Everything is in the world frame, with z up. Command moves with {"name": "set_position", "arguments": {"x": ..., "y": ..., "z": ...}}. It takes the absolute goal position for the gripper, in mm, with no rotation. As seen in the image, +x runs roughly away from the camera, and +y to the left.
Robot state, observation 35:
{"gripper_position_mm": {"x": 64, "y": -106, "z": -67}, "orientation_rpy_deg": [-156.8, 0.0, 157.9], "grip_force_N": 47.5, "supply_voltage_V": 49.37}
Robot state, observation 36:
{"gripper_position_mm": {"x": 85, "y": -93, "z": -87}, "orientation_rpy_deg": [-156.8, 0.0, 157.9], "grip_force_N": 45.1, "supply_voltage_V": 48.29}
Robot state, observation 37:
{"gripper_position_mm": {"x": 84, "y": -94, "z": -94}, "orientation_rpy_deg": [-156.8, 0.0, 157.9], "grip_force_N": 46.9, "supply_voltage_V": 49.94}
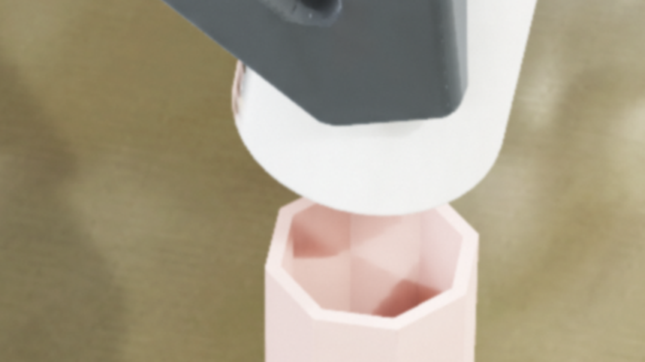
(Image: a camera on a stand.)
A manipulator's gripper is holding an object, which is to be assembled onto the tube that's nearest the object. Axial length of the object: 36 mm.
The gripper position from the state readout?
{"x": 84, "y": -94, "z": -94}
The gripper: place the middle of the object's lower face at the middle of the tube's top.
{"name": "set_position", "arguments": {"x": 78, "y": -94, "z": -106}}
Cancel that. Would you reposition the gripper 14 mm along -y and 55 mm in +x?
{"name": "set_position", "arguments": {"x": 139, "y": -108, "z": -94}}
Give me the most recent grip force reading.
46.9 N
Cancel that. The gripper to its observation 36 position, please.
{"name": "set_position", "arguments": {"x": 85, "y": -93, "z": -87}}
